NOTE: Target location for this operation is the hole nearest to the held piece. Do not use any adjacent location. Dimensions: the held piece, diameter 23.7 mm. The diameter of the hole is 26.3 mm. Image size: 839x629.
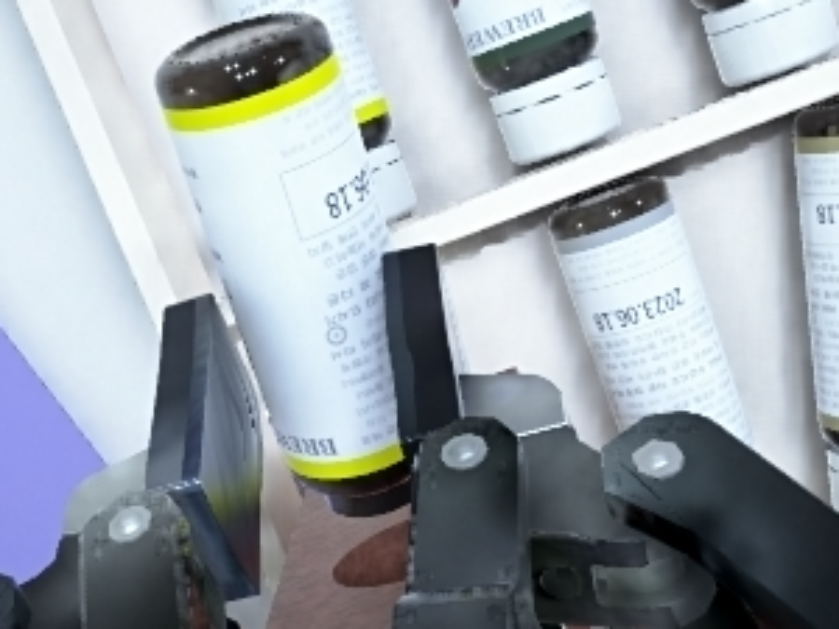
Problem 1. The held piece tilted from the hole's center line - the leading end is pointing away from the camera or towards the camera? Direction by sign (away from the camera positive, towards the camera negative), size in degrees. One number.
16
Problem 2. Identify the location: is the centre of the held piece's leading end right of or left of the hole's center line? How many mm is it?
Left, 2.2 mm
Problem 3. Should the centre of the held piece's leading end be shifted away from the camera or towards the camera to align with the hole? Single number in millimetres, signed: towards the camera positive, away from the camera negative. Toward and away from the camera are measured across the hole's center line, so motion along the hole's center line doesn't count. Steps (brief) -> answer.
Leading end at (378, 485), hole at (417, 544)
Gap along the axis ≈ 8.7 mm
Pushed straight in, it lands at (399, 538)
Its miss has a component of 12.2 px away from the camera
Scale that way ≈ 2.08 px/mm
Offset = 12.2 / 2.08 = 5.9 mm
=> 5.9
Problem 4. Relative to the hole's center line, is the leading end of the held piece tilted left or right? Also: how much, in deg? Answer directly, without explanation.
Left, 3°
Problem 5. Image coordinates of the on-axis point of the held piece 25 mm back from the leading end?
(332, 340)
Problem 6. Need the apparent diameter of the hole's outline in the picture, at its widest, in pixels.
181 px
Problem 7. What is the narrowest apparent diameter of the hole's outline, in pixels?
56 px
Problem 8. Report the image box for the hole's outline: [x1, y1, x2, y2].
[333, 504, 503, 587]
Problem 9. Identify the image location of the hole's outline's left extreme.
(332, 576)
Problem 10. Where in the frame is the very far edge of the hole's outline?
(407, 519)
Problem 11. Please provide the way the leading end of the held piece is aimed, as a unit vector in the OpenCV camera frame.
[0.28, 0.84, 0.46]
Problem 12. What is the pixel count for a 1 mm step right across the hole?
6.9
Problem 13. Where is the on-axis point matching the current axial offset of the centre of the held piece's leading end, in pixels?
(396, 490)
